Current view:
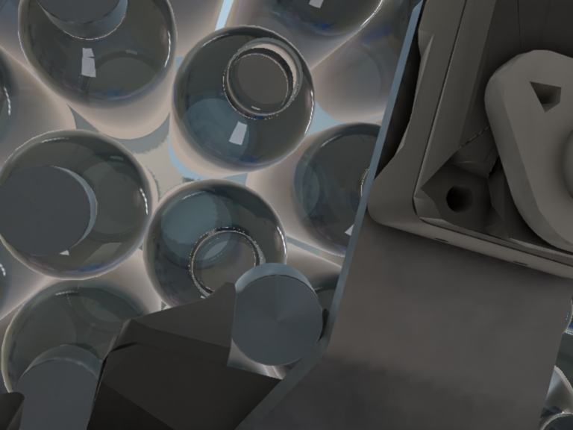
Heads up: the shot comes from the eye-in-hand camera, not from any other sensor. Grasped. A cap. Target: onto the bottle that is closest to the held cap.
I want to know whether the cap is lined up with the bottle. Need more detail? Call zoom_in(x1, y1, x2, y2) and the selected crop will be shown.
zoom_in(160, 190, 380, 410)
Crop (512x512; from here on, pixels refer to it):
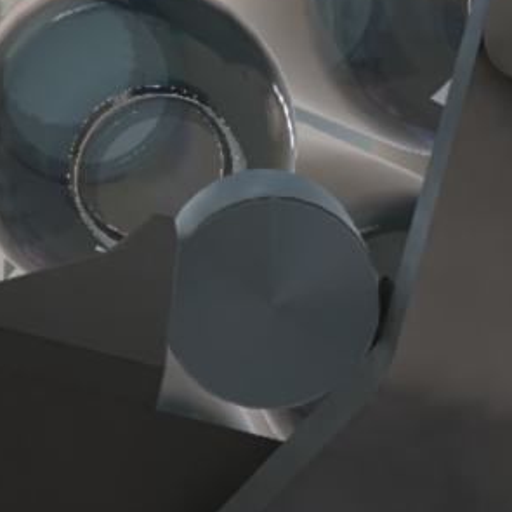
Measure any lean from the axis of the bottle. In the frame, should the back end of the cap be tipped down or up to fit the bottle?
up
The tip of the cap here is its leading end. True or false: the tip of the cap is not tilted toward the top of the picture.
False
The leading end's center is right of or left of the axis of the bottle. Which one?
Right
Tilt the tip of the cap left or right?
Left
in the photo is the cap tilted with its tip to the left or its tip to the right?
right
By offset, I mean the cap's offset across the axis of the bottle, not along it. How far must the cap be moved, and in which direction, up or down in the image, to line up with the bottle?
10.1 mm up
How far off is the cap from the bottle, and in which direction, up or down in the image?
10.1 mm down
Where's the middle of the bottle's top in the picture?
(165, 185)
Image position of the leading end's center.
(262, 267)
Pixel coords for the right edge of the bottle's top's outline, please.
(249, 183)
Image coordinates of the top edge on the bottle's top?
(165, 100)
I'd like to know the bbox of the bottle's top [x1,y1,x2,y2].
[80, 101, 248, 269]
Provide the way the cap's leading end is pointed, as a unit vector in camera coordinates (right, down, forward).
[-0.10, -0.13, 0.99]
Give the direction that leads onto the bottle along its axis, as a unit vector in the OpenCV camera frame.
[-0.20, -0.05, 0.98]
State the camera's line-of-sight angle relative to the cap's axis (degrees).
17°
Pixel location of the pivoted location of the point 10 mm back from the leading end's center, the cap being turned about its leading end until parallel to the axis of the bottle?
(276, 282)
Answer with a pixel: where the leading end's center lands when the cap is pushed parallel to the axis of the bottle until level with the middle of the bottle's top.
(248, 252)
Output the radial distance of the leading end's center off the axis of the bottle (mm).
15.8 mm
